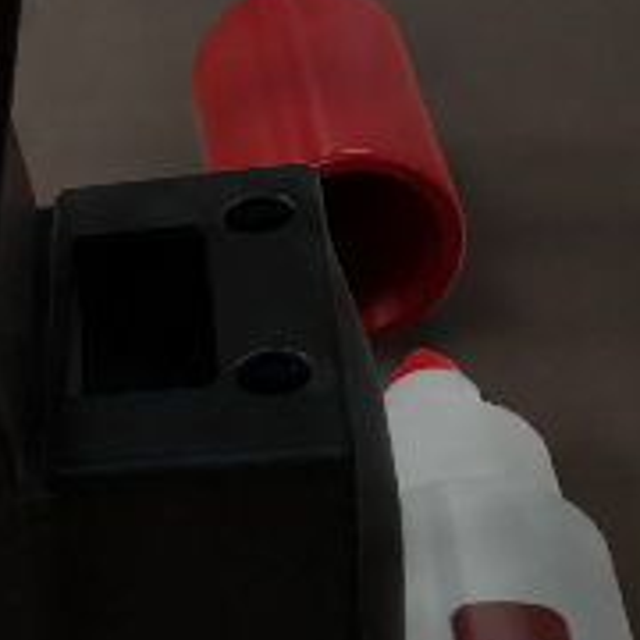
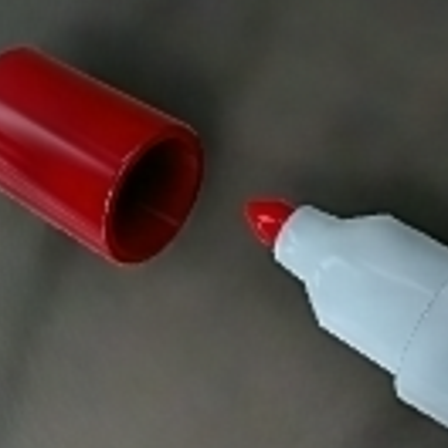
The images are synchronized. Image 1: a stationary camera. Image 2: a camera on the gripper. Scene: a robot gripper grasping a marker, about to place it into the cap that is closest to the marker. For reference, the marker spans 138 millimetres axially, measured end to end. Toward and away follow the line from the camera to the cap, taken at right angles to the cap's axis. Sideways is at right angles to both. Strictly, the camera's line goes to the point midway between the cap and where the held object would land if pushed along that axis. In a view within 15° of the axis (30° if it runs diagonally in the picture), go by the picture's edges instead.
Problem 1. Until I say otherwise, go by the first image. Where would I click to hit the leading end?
[420, 358]

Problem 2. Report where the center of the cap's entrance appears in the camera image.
[345, 255]

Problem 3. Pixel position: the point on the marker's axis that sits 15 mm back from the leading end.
[444, 490]

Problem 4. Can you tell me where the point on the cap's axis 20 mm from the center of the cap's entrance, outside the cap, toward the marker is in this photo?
[388, 416]

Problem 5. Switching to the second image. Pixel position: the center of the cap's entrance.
[156, 197]

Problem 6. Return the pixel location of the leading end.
[250, 206]

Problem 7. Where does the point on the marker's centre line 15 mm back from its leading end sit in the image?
[364, 276]

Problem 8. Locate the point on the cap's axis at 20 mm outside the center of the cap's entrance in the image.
[298, 274]

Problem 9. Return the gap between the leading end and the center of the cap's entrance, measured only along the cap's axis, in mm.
11.4

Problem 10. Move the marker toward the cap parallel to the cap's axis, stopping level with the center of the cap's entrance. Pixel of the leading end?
[173, 166]

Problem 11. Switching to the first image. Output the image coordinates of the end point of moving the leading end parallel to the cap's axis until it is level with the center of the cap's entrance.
[394, 270]

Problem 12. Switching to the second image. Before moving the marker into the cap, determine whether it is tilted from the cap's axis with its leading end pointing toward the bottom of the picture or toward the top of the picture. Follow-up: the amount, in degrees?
4° up

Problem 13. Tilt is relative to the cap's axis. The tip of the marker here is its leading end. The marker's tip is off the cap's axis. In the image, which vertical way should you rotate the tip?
Down

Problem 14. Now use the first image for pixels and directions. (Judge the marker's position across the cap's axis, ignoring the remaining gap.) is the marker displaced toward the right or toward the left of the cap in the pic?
toward the right

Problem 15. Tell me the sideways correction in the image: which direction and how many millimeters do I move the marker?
Left, 3.0 mm
